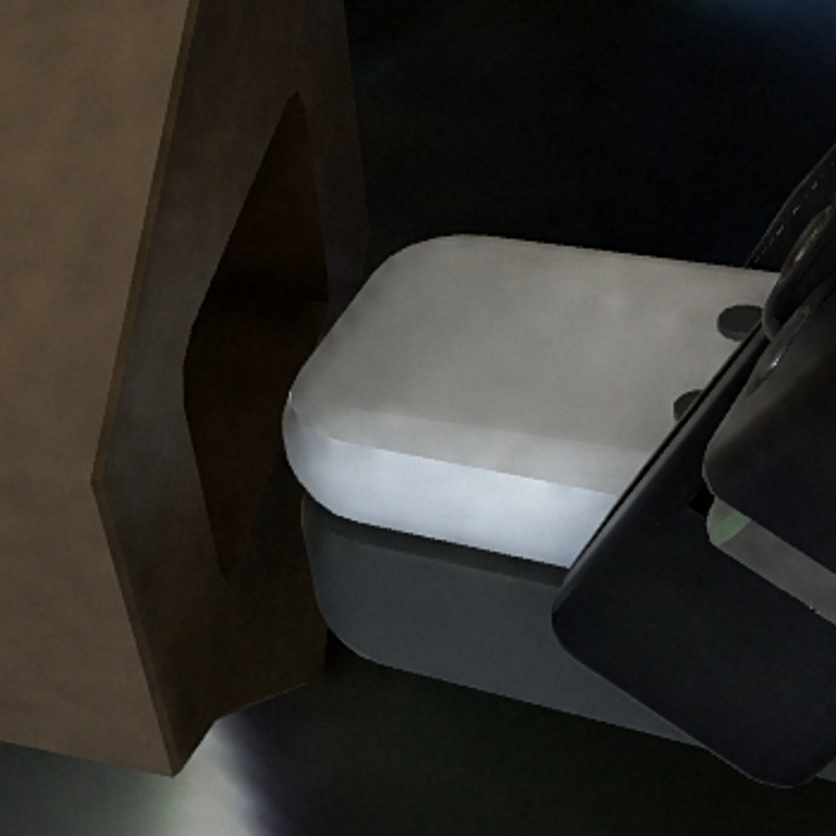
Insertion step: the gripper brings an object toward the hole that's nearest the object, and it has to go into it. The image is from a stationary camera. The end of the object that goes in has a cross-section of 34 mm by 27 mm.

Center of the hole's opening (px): [263, 330]
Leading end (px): [346, 426]
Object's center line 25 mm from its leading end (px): [605, 475]
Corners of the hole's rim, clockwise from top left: [299, 70], [331, 302], [226, 598], [174, 366]
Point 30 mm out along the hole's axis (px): [595, 373]
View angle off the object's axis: 66 degrees
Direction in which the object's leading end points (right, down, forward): [-0.85, -0.11, 0.51]
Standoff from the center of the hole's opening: 7.2 mm
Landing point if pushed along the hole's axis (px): [272, 416]

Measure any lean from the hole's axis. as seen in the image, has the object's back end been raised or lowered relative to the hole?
it's been lowered.

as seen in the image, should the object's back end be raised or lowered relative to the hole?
it should be raised.

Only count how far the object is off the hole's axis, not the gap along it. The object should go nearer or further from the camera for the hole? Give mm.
Nearer, 6.9 mm.

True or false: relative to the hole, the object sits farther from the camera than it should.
True

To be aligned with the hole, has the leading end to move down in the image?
No

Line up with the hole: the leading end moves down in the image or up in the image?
Up

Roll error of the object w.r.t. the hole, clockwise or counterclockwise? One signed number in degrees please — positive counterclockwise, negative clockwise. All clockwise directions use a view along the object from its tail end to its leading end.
-9

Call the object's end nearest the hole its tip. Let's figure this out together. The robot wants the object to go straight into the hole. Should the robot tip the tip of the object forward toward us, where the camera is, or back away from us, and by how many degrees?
Forward toward us, 11 degrees.

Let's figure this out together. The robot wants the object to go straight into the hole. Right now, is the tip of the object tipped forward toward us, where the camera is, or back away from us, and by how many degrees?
Back away from us, 11 degrees.
